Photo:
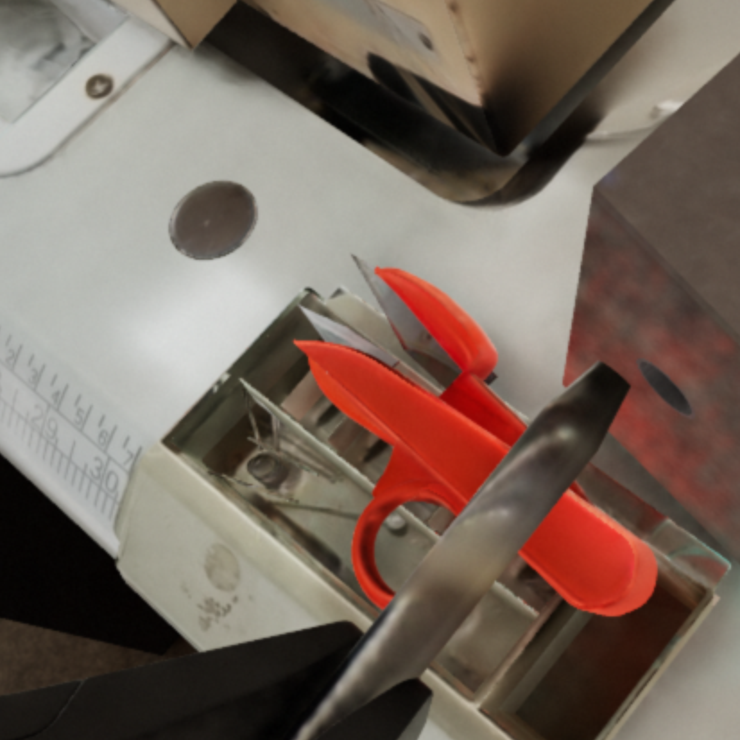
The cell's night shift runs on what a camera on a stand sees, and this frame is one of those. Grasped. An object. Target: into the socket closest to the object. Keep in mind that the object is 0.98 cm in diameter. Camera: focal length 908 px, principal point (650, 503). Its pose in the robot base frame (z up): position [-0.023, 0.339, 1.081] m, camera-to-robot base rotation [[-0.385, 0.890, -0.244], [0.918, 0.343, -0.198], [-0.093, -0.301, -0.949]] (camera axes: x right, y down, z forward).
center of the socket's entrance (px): (665, 388)
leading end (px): (614, 374)
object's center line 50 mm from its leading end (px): (397, 649)
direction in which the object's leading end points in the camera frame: [0.61, -0.79, 0.05]
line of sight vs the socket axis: 75°
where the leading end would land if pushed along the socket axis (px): (642, 346)
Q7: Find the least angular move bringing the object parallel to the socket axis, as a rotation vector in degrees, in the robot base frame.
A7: [-3, -7, -5]
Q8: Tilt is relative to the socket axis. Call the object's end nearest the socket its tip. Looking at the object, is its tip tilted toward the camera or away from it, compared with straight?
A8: toward
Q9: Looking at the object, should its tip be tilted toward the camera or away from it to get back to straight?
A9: away
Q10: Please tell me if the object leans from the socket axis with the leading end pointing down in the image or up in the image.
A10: up
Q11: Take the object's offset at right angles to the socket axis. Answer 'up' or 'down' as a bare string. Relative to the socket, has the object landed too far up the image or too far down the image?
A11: up
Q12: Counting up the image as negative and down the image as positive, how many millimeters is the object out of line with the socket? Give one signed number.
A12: -6.9 mm
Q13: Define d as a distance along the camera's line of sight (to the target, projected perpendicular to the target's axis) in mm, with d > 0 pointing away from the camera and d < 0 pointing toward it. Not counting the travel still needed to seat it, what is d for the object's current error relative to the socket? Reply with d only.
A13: -7.2
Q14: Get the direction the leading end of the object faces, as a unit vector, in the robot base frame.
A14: [-0.95, 0.28, 0.13]
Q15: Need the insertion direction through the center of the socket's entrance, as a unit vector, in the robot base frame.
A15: [-0.93, 0.37, 0.00]
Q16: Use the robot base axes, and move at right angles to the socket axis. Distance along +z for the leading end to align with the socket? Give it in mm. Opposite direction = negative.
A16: -9.3
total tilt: 9°
